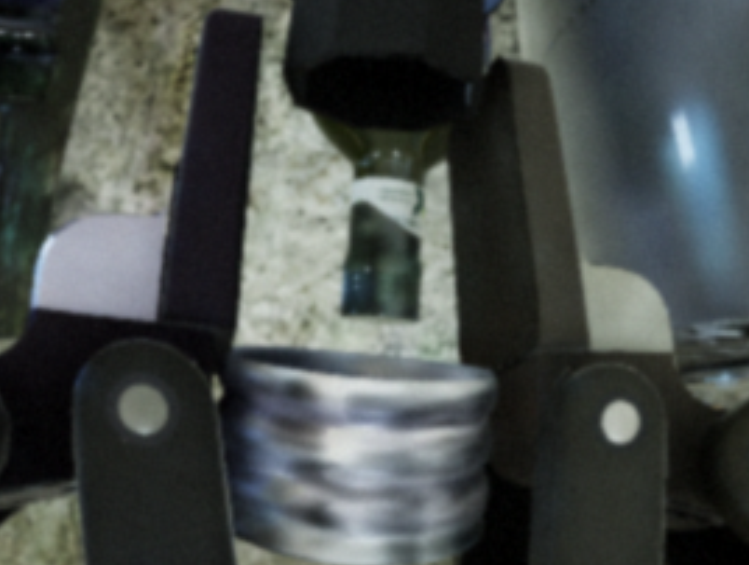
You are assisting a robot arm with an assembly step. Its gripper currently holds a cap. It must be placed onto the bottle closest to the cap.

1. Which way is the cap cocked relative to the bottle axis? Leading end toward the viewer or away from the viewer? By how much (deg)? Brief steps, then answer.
If it were straight, the cap would be seen about 87° from end-on
It's seen about 95° from end-on
Its tail end leans 95 - 87 = 8° away from the viewer, so its leading end points toward the viewer
Final answer: 8° toward

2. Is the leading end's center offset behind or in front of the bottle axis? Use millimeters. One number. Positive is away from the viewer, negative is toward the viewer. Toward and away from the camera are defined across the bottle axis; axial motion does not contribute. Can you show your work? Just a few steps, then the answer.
Leading end at (359, 363), bottle at (384, 95)
Gap along the axis ≈ 30.5 mm
Pushed straight on, it lands at (380, 101)
Its miss has a component of 6.4 px away from the viewer
Scale that way ≈ 3.36 px/mm
Offset = 6.4 / 3.36 = 1.9 mm
Final answer: 1.9

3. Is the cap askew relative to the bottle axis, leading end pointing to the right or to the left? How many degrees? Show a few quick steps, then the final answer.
Leading end at (359, 363)
10 mm back along its center line: (350, 452)
If it were straight, that would be at (351, 454)
The difference has a component of 1.3 px to the left
At about 9.55 px/mm, that's 1.3 / 9.55 = 0.1 mm
Its tail end leans asin(0.1 / 10) = 1° that way, so its leading end points to the right
Final answer: 1° right
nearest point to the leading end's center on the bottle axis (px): (362, 362)
